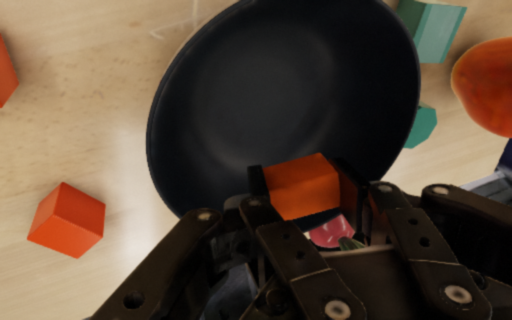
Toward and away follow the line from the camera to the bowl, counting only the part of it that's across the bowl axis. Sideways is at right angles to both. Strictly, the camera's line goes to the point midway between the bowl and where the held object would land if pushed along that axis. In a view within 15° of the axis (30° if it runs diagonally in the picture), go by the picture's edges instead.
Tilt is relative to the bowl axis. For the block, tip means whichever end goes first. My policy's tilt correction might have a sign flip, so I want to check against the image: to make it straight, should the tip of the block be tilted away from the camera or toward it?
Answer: The tip should be tilted toward the camera.

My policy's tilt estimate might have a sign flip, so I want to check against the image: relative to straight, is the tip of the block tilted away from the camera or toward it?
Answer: The tip is tilted away from the camera.

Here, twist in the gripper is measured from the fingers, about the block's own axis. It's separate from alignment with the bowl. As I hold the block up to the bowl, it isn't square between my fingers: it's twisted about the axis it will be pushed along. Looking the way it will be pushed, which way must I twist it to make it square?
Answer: Clockwise

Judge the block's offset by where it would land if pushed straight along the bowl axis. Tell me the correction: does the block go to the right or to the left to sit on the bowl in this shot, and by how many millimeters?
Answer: To the right, 13.3 millimeters
